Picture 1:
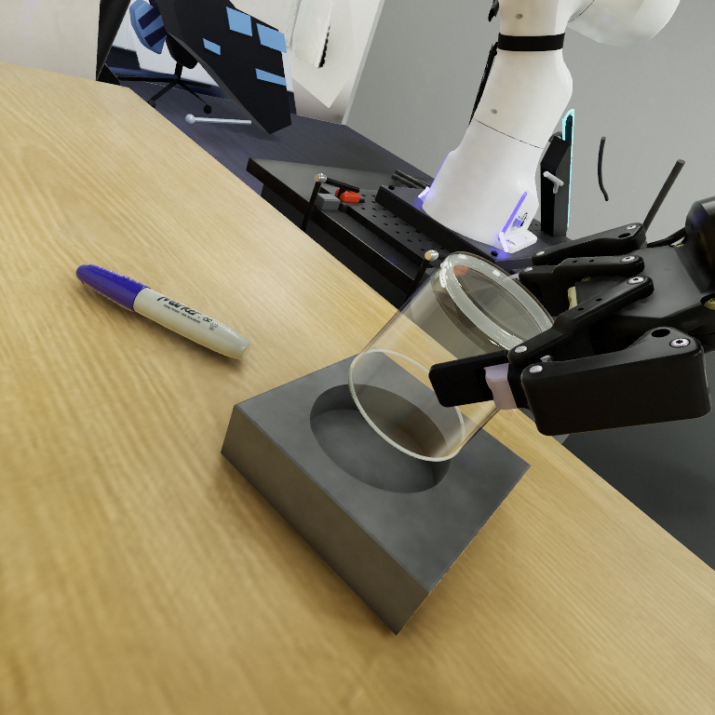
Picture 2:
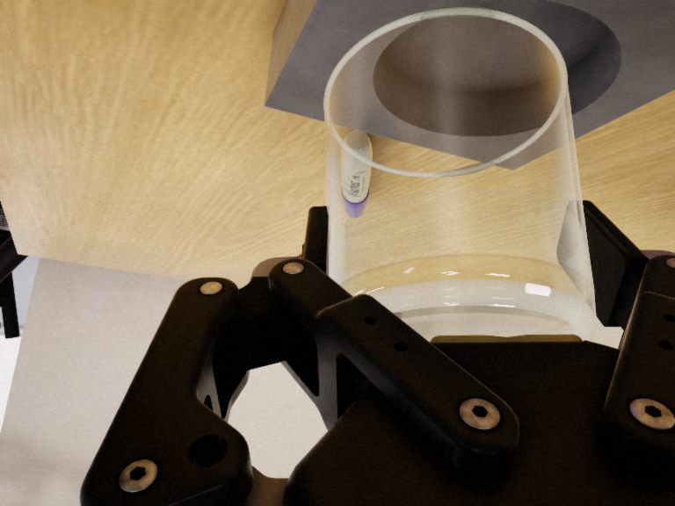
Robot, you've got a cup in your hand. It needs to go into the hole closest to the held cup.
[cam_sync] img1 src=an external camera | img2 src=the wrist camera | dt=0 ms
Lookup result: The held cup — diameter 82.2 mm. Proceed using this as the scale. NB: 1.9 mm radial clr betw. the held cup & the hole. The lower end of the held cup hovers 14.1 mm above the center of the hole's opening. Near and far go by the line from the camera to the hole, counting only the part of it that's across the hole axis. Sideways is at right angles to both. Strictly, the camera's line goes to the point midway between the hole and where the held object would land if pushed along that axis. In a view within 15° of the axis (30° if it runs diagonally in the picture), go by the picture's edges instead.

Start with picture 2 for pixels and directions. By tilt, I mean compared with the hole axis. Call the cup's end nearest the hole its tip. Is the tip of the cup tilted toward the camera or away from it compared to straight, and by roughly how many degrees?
Away from the camera, 11.3°
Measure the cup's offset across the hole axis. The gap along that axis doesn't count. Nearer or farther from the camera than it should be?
nearer
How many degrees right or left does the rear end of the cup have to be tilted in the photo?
5.1° left.
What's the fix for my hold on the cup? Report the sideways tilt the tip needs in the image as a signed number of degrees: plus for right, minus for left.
5.1°
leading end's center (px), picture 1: (407, 403)
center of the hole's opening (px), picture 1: (381, 433)
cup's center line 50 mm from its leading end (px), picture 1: (459, 347)
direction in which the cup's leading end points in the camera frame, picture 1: [-0.50, 0.65, 0.57]
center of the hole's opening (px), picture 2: (490, 82)
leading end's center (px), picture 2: (441, 105)
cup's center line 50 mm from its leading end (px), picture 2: (449, 230)
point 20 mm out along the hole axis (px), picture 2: (489, 132)
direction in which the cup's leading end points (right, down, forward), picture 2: [0.04, -0.90, 0.43]
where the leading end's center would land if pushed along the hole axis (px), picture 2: (442, 69)
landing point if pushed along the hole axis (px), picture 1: (398, 420)
